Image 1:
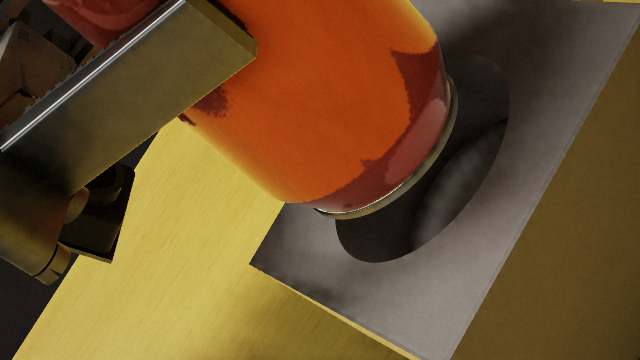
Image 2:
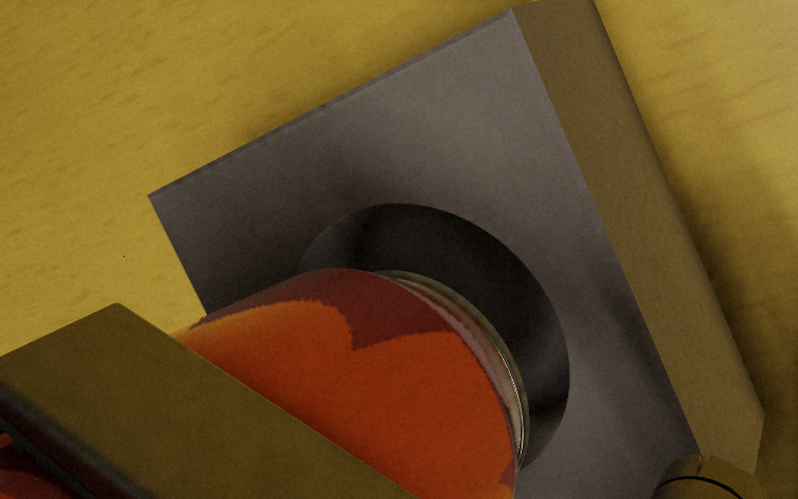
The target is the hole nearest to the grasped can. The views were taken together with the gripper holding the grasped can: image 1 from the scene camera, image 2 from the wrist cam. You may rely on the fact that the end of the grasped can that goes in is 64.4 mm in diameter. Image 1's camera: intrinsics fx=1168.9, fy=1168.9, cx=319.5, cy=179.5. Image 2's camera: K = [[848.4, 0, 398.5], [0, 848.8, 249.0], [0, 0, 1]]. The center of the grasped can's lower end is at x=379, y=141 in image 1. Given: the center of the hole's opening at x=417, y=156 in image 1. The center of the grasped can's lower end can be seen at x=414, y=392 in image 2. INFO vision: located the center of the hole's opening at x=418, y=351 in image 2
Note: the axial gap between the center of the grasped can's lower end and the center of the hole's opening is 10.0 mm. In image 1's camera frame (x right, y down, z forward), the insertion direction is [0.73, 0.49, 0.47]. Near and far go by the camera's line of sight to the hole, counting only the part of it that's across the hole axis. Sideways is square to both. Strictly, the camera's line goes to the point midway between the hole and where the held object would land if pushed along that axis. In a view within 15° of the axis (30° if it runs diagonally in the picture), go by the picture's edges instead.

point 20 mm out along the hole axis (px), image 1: x=366, y=119
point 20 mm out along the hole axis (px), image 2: x=375, y=394
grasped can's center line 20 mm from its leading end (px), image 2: x=356, y=434
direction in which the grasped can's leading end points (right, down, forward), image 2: [0.57, -0.27, 0.78]
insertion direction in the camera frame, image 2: [0.45, -0.32, 0.83]
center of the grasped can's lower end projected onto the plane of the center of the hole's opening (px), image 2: x=434, y=370
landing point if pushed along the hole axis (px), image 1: x=404, y=158
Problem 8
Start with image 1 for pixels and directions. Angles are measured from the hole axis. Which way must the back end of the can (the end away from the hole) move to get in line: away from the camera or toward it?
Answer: Away from the camera
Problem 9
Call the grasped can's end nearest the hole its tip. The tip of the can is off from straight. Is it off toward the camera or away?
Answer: away
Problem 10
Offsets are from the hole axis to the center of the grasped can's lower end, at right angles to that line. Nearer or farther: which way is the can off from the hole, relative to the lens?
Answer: Farther
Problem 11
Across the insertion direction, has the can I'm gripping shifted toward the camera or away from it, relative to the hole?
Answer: It has shifted away from the camera.
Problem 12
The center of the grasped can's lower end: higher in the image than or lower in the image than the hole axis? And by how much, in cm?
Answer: lower, 0.27 cm
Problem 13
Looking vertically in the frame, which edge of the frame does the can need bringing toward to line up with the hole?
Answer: The top edge
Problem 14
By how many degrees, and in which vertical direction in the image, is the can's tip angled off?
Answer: 7° down
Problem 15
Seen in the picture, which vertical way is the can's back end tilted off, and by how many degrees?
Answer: Up, 7°
